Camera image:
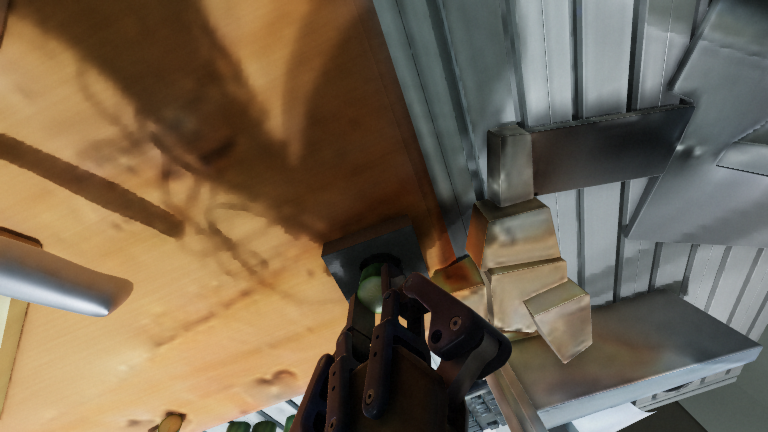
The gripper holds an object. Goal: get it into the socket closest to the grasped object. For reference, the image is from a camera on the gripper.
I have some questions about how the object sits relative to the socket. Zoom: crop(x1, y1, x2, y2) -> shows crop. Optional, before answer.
crop(340, 230, 440, 330)
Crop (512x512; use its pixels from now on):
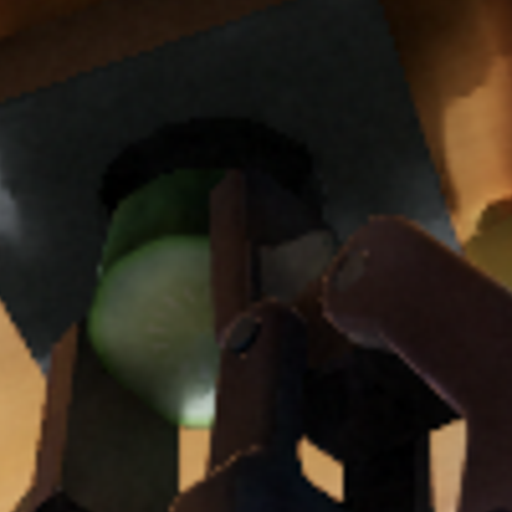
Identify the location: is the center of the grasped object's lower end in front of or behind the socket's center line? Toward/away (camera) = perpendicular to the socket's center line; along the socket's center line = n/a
behind
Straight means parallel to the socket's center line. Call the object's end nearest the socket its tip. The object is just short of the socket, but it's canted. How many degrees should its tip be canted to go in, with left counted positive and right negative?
+8°
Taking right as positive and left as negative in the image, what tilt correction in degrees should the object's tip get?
-8°
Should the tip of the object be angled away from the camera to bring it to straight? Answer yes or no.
no
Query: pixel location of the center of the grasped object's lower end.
[208, 261]
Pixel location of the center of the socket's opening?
[210, 210]
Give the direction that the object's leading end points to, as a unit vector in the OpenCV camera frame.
[0.05, -0.30, 0.95]
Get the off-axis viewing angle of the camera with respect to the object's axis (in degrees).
33
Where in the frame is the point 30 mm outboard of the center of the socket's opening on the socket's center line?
[230, 340]
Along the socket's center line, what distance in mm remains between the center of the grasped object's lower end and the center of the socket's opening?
6.7 mm
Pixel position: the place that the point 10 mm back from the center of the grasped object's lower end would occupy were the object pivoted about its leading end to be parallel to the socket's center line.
[214, 303]
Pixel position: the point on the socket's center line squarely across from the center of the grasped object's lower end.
[214, 236]
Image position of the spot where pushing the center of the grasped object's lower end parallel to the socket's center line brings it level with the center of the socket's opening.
[204, 235]
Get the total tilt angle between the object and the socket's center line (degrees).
13
